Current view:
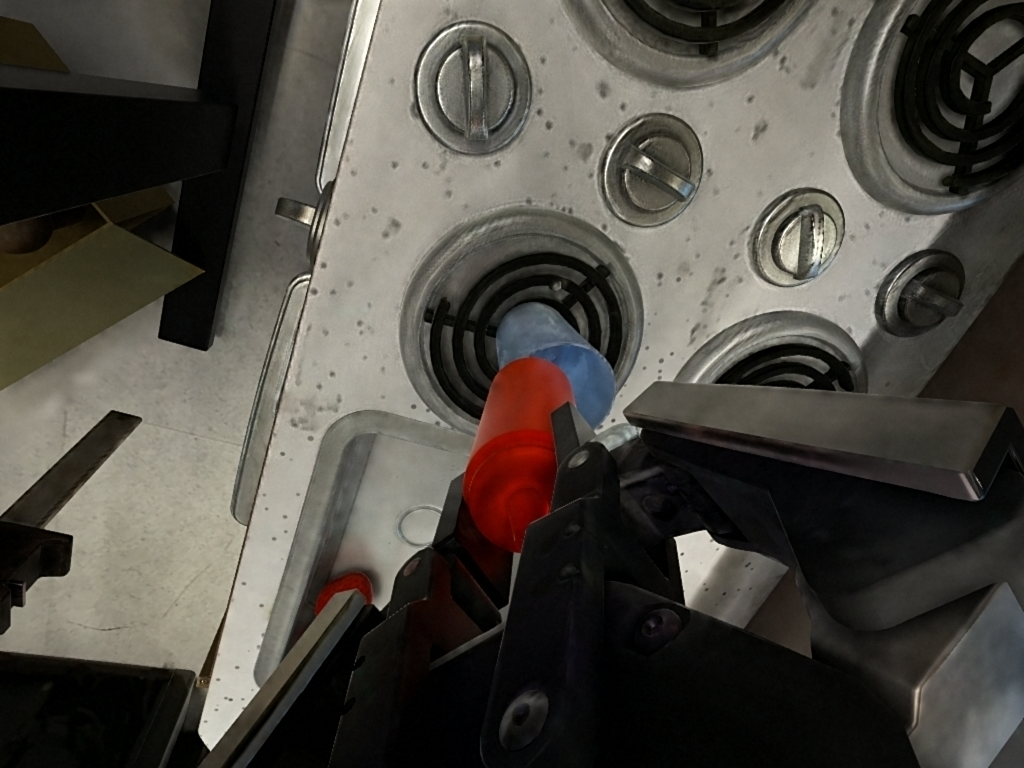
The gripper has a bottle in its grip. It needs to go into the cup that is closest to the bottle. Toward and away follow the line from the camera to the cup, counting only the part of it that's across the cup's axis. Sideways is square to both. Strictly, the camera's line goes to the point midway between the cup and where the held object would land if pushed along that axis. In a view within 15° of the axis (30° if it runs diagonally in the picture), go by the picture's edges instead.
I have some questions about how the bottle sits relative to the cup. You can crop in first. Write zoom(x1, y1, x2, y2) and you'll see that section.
zoom(350, 250, 750, 650)
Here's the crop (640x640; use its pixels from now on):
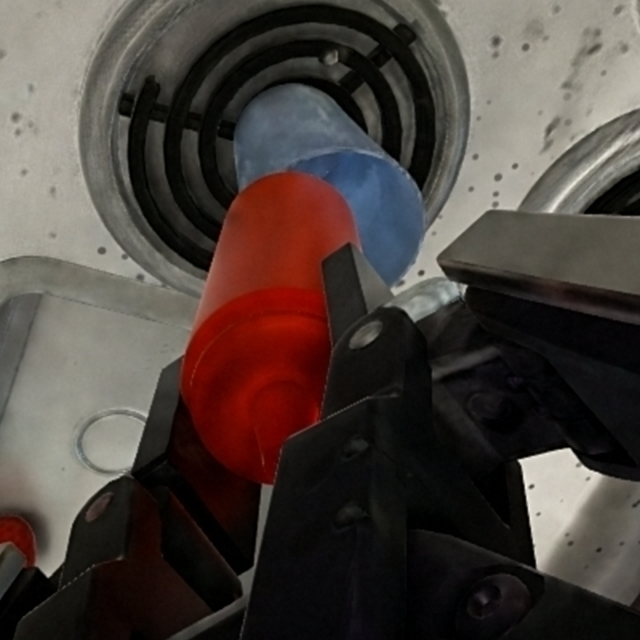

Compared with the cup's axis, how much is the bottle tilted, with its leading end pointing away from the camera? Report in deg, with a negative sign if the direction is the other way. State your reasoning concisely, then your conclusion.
Leading end at (289, 234)
50 mm back along its center line: (287, 311)
If it were straight, that would be at (334, 348)
The difference has a component of 48.4 px nearer to the camera
At about 4.17 px/mm, that's 48.4 / 4.17 = 11.6 mm
Its back end leans asin(11.6 / 50) = 13° that way, so its leading end points further from the camera
Final answer: 13

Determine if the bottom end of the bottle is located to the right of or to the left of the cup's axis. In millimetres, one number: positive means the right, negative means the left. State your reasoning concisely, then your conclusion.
Leading end at (289, 234), cup at (336, 234)
Gap along the axis ≈ 5.5 mm
Pushed straight in, it lands at (285, 225)
Its miss has a component of 42.8 px to the left
Scale that way ≈ 3.88 px/mm
Offset = 42.8 / 3.88 = 11.0 mm
Final answer: -11.0

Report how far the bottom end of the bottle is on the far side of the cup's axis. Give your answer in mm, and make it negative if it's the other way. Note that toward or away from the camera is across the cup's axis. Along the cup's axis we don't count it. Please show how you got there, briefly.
Leading end at (289, 234), cup at (336, 234)
Gap along the axis ≈ 5.5 mm
Pushed straight in, it lands at (285, 225)
Its miss has a component of 29.2 px nearer to the camera
Scale that way ≈ 3.38 px/mm
Offset = 29.2 / 3.38 = 8.6 mm
Final answer: -8.6

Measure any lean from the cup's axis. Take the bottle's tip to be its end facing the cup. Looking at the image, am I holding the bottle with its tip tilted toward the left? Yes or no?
No

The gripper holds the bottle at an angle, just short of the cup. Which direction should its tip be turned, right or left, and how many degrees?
Left, 6 degrees

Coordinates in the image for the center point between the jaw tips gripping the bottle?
(285, 335)

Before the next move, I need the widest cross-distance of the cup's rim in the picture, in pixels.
177

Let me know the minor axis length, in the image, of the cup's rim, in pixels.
151

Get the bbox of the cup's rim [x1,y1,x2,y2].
[249, 152, 422, 308]

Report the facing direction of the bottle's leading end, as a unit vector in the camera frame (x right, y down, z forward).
[0.04, -0.28, 0.96]

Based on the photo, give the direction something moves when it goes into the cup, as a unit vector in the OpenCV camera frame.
[-0.15, -0.43, 0.89]
